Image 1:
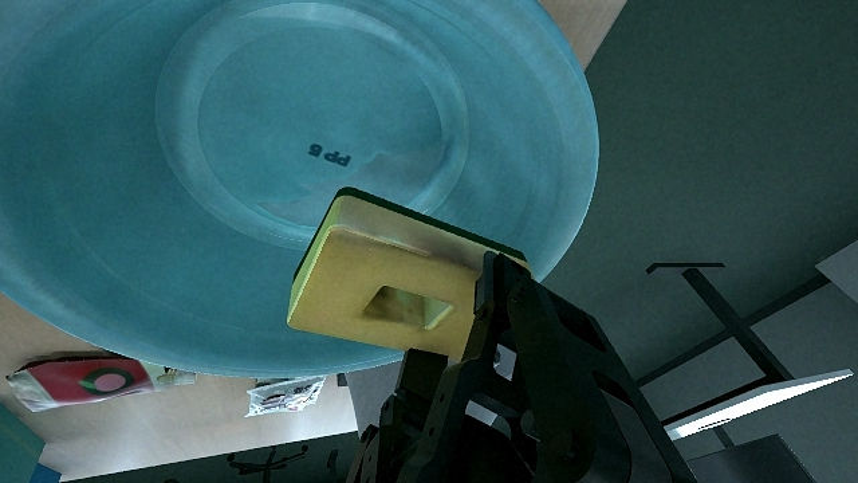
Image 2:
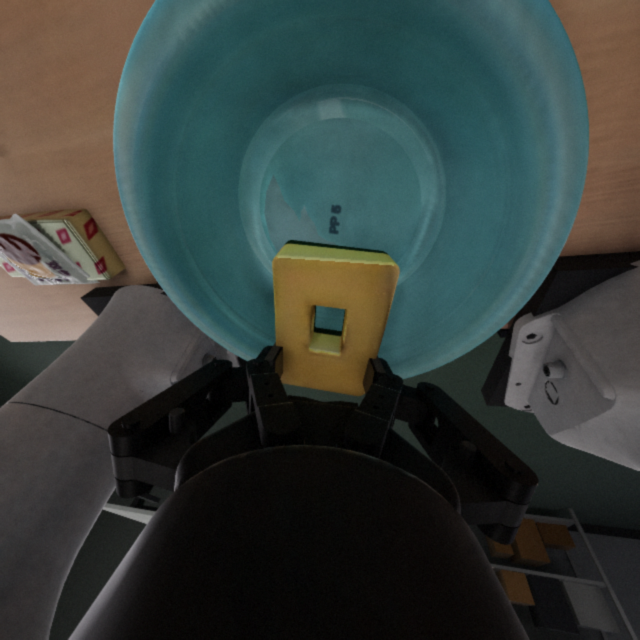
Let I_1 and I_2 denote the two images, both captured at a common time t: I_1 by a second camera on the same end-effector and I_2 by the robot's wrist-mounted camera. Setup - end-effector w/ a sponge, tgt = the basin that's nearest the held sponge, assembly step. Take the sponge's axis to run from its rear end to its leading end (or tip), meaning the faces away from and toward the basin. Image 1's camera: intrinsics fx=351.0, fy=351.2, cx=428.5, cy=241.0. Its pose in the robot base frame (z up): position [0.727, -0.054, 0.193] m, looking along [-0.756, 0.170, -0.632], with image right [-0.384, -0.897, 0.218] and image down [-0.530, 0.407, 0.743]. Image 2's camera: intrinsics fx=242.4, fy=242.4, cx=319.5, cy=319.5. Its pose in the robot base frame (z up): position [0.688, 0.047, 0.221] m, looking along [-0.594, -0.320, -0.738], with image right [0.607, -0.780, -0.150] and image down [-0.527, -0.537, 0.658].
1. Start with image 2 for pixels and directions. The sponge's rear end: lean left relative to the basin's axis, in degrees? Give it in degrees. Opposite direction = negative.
0
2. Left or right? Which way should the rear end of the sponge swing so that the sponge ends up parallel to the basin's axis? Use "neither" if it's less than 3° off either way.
neither
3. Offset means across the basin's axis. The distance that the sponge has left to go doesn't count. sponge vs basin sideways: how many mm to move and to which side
11 mm, left
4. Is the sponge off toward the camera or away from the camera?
away from the camera
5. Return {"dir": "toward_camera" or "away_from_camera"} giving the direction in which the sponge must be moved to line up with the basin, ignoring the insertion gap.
{"dir": "toward_camera"}
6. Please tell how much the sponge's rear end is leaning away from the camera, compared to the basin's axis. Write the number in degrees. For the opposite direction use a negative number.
-8
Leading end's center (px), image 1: (411, 265)
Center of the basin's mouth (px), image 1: (339, 248)
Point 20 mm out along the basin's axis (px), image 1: (341, 283)
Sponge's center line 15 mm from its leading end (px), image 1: (413, 289)
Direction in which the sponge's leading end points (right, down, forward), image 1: [-0.10, -0.69, 0.71]
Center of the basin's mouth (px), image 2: (324, 263)
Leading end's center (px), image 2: (330, 313)
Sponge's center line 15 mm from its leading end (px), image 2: (328, 325)
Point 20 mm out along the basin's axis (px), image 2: (320, 280)
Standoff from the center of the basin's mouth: 9 mm
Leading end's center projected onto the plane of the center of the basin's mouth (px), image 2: (331, 306)
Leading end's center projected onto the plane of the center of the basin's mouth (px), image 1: (408, 252)
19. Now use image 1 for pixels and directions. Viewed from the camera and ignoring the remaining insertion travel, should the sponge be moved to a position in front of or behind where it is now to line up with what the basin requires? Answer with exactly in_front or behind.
in_front
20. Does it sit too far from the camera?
Yes.
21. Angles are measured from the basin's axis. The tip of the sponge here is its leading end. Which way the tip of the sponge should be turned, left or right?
It should be turned to the left.
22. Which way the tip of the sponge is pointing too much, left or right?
It points too much to the right.
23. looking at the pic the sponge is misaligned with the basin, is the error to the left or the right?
to the right
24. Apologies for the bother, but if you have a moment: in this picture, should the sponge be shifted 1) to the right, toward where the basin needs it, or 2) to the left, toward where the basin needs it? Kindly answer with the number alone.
2
